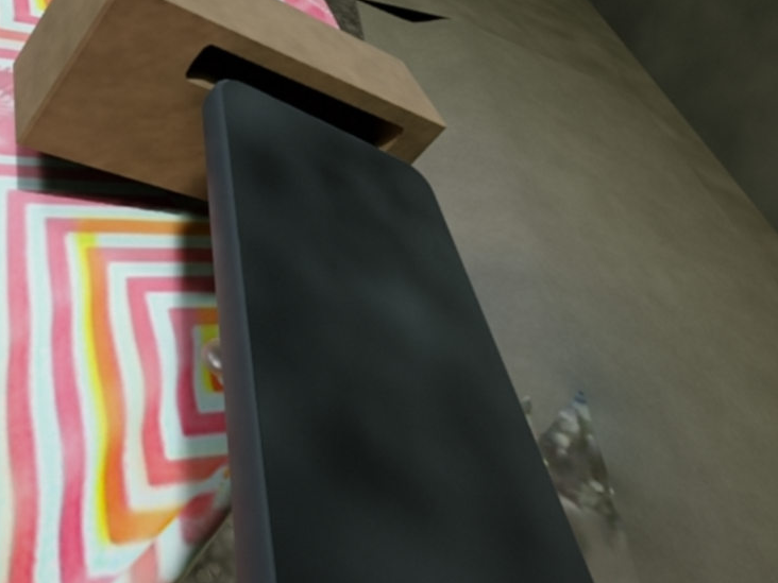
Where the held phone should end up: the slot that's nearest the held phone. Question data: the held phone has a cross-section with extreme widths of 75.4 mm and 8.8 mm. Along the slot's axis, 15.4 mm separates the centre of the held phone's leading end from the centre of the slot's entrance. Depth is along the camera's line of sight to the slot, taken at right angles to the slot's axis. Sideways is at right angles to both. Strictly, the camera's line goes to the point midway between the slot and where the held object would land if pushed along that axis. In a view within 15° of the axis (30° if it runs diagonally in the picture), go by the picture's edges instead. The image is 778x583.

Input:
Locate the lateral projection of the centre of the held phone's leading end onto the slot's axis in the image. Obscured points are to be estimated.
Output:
(319, 139)
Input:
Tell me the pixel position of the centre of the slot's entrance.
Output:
(303, 105)
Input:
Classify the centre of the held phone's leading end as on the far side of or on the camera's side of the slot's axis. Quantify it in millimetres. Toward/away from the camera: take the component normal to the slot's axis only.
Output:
camera's side, 2.9 mm
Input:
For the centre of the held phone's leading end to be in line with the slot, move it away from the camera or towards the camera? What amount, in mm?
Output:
away, 2.9 mm
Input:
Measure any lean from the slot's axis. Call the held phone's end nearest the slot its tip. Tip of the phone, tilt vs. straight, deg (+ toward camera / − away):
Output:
-7°
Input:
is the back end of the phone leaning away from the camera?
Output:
no
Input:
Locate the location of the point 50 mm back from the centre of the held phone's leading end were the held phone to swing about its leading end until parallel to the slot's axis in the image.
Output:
(387, 270)
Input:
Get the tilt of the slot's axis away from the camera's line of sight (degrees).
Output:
44°
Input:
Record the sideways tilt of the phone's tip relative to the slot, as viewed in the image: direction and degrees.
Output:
Right, 7°
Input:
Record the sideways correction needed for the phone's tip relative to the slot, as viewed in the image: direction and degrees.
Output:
Left, 7°
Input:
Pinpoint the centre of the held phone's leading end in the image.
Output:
(319, 131)
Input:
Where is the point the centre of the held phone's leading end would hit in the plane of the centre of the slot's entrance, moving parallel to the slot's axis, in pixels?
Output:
(302, 98)
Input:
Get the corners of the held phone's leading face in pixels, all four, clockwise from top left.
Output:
(227, 72), (416, 164), (398, 182), (210, 94)
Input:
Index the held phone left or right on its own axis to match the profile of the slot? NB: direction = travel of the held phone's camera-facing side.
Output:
right
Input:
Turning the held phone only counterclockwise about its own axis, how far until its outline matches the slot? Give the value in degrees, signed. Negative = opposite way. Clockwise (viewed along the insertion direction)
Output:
-2
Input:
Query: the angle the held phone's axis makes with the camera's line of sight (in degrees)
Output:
40°
